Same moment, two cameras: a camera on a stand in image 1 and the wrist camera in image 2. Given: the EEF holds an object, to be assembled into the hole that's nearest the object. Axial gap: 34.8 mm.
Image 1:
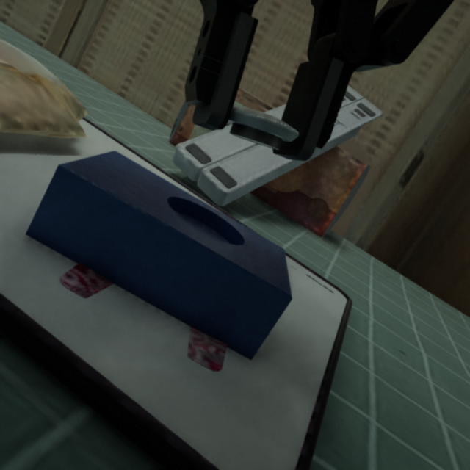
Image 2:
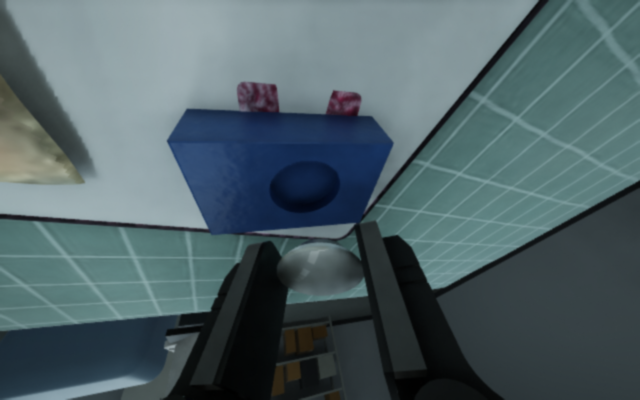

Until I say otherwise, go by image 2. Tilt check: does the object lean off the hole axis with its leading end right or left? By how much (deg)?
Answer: Right, 11°
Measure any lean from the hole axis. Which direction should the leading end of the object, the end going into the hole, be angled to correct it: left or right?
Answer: left
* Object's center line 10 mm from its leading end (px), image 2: [320, 282]
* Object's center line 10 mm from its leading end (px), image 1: [262, 114]
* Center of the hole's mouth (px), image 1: [206, 220]
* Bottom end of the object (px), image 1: [254, 141]
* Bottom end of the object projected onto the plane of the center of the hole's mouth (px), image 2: [306, 190]
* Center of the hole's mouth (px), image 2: [305, 189]
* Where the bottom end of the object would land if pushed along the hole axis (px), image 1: [207, 220]
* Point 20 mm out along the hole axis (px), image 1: [232, 175]
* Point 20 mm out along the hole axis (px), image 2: [312, 223]
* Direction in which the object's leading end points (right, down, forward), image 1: [-0.31, 0.94, 0.15]
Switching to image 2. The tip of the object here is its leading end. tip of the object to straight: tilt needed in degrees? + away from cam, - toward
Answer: -9°
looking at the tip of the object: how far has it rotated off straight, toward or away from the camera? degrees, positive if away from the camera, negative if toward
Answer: +9°
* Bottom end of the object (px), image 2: [320, 255]
